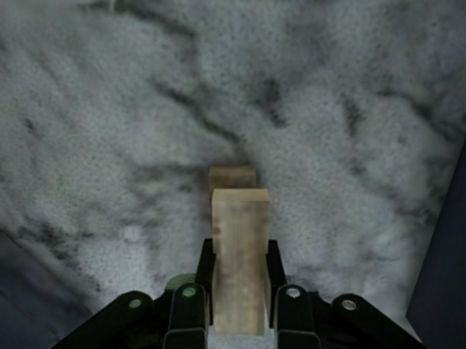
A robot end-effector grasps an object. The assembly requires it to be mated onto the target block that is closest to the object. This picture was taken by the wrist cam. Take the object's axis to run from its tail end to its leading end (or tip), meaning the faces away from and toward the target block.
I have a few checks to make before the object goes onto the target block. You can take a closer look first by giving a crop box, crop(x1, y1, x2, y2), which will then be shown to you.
crop(150, 129, 370, 349)
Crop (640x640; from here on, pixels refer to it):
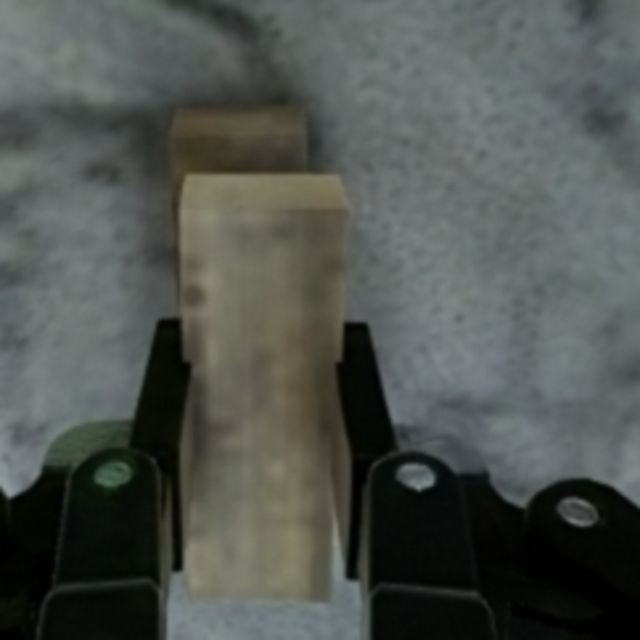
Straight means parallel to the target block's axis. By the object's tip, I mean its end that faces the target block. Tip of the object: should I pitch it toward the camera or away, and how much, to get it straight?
Toward, 4°
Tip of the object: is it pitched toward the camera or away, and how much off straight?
Away, 4°
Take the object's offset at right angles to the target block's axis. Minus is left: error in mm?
3.6 mm
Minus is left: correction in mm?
-3.6 mm
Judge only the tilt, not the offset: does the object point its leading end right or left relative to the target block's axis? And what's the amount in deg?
0°
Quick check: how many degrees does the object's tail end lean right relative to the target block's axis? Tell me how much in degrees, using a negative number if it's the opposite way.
0
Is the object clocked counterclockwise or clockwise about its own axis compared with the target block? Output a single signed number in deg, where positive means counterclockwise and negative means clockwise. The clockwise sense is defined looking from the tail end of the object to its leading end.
-1
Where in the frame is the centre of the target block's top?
[241, 310]
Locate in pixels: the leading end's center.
[260, 370]
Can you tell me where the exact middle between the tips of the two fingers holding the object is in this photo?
[261, 367]
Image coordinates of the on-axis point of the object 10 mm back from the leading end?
[261, 405]
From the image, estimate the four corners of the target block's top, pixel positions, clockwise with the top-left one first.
[166, 134], [309, 132], [304, 459], [184, 459]
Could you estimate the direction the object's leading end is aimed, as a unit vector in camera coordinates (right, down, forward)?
[0.01, -0.32, 0.95]
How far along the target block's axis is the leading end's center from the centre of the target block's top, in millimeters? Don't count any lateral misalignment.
19.6 mm
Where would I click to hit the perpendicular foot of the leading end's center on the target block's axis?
[240, 373]
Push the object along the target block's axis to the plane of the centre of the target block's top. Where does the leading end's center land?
[259, 307]
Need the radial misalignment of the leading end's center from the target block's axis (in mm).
3.6 mm
